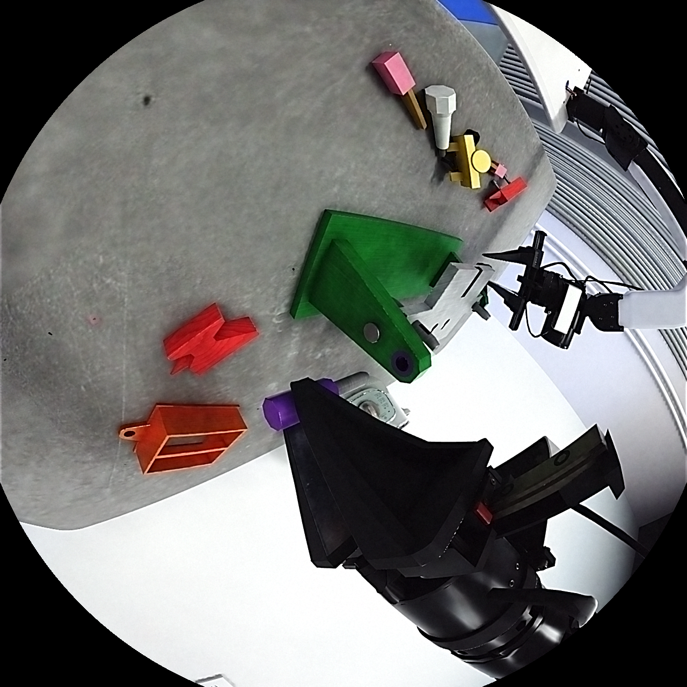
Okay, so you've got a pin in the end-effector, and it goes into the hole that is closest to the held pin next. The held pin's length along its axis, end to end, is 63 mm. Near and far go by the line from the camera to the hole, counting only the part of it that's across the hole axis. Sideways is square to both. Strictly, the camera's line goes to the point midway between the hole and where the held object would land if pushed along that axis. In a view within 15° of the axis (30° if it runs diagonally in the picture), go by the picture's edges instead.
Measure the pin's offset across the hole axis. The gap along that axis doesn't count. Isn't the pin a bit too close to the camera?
No
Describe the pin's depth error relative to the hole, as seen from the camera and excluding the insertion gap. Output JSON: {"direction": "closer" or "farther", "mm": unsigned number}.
{"direction": "farther", "mm": 1.7}
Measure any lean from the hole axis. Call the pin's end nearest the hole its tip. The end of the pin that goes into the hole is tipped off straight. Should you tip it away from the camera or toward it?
toward
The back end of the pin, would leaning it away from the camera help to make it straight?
Yes
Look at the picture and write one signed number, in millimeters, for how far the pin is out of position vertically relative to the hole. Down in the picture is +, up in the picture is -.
-2.7 mm
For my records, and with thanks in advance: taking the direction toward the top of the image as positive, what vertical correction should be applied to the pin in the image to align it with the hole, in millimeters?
-2.7 mm
